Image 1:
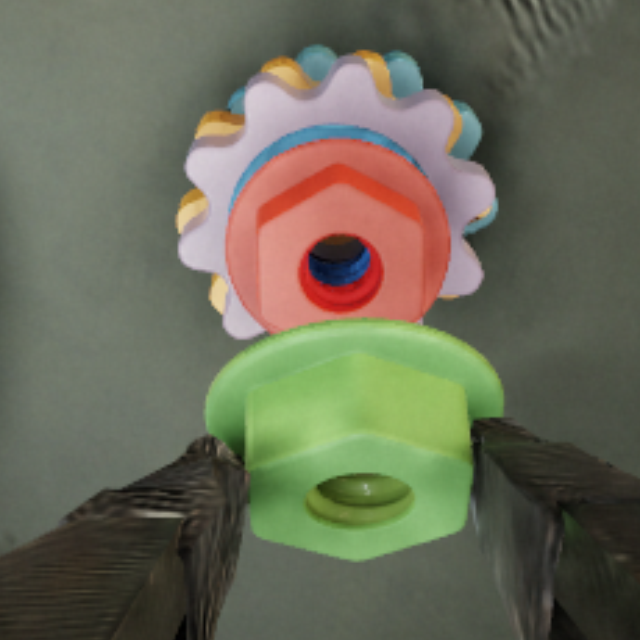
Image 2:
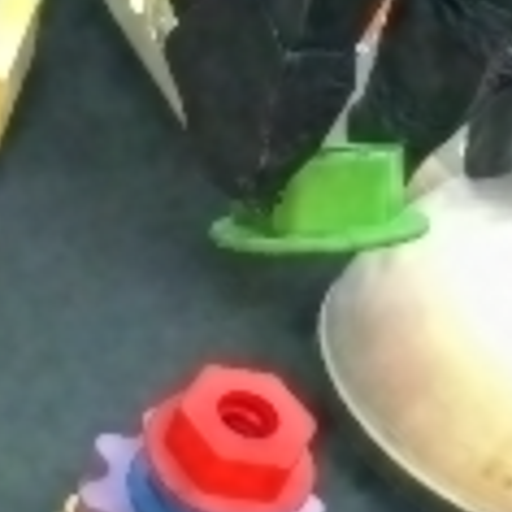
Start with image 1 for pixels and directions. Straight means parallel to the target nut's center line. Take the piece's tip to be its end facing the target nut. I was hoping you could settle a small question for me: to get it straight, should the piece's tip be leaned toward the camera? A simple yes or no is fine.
No
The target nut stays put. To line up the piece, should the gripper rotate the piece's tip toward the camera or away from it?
Rotate the tip 30.3° away from the camera.
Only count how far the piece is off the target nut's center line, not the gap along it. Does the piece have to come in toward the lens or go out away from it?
in
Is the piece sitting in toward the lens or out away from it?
out
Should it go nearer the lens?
Yes
